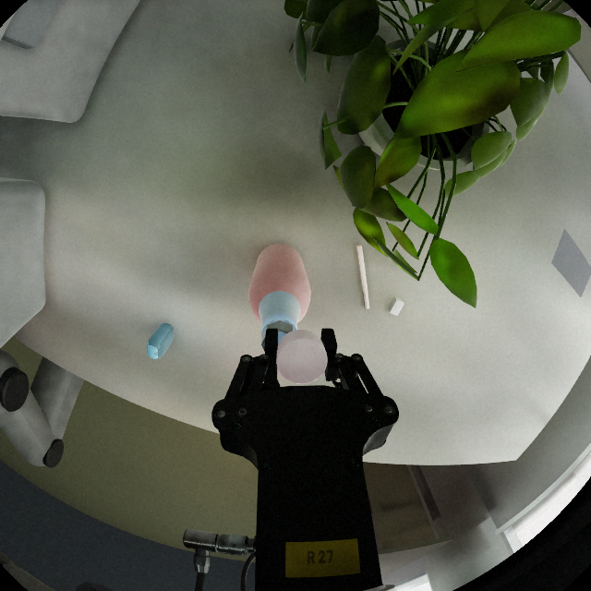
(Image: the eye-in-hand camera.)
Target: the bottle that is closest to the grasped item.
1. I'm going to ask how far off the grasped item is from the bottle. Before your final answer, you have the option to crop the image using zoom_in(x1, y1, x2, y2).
zoom_in(250, 290, 380, 420)
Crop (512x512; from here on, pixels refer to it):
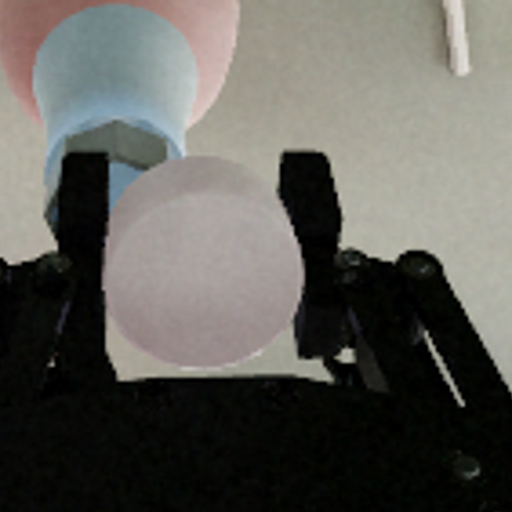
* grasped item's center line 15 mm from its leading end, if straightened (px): (205, 298)
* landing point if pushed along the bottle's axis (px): (193, 206)
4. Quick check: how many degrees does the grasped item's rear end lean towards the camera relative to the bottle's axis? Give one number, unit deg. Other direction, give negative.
+10.8
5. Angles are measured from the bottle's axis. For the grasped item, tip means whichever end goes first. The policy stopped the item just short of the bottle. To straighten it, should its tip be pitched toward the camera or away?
Its tip should be pitched toward the camera.
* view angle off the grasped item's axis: 22.6 deg
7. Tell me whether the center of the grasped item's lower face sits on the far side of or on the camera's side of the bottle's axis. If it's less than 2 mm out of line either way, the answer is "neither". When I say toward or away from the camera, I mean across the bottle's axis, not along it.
neither
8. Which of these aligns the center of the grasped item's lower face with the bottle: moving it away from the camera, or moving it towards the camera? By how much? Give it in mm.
away, 1 mm
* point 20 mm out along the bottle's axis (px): (116, 284)
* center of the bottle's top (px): (115, 217)
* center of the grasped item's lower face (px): (198, 243)
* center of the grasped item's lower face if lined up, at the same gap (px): (116, 255)
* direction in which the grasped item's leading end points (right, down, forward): [-0.04, -0.18, 0.98]
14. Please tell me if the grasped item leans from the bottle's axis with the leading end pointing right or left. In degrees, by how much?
right, 0.2 deg
